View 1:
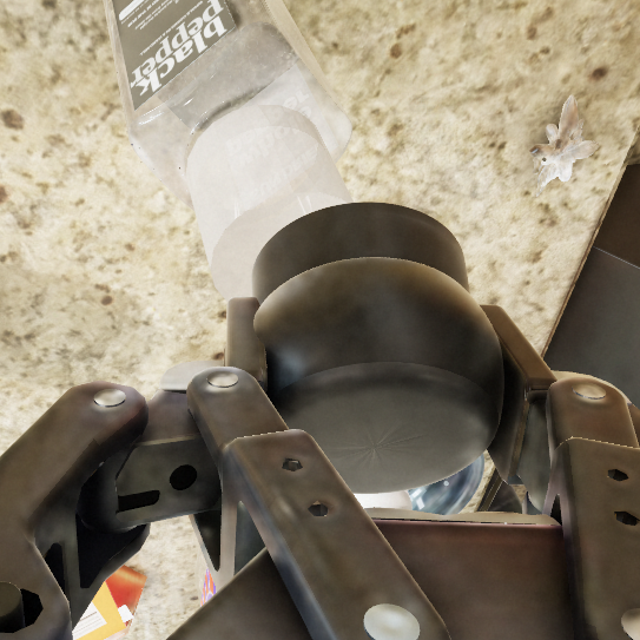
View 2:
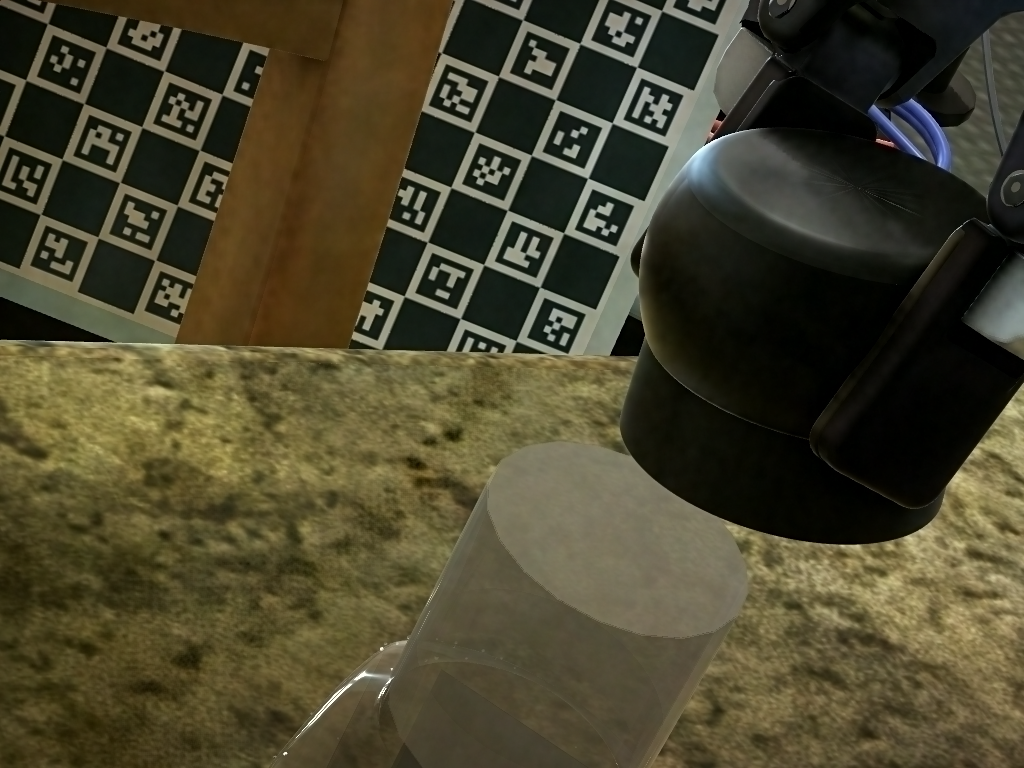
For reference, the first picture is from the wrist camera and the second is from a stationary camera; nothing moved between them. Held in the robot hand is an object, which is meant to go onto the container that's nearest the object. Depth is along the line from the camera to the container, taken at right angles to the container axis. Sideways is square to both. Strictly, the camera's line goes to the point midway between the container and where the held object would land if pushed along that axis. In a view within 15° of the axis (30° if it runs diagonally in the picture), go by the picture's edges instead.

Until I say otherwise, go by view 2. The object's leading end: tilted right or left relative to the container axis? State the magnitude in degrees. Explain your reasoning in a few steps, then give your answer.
Leading end at (780, 458)
30 mm back along its center line: (832, 273)
If it were straight, that would be at (870, 299)
The difference has a component of 45.4 px left
At about 7.21 px/mm, that's 45.4 / 7.21 = 6.3 mm
Its rear end leans asin(6.3 / 30) = 12° that way, so its leading end points right
Answer: right, 12 degrees

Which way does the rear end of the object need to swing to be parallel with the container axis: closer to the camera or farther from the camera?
closer

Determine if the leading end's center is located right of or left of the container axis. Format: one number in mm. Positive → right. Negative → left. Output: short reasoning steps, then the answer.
Leading end at (780, 458), container at (618, 536)
Gap along the axis ≈ 23.7 mm
Pushed straight on, it lands at (713, 576)
Its miss has a component of 102.7 px right
Scale that way ≈ 6.8 px/mm
Offset = 102.7 / 6.8 = 15.1 mm
Answer: 15.1
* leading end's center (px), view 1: (356, 279)
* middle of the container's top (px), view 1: (290, 257)
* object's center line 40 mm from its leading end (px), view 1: (372, 432)
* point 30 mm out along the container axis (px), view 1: (321, 342)
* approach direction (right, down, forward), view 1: [-0.18, -0.69, 0.70]
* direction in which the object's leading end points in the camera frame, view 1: [0.03, -0.76, 0.65]
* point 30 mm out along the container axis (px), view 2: (700, 384)
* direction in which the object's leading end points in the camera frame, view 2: [-0.21, 0.87, 0.45]
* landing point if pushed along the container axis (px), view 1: (327, 215)
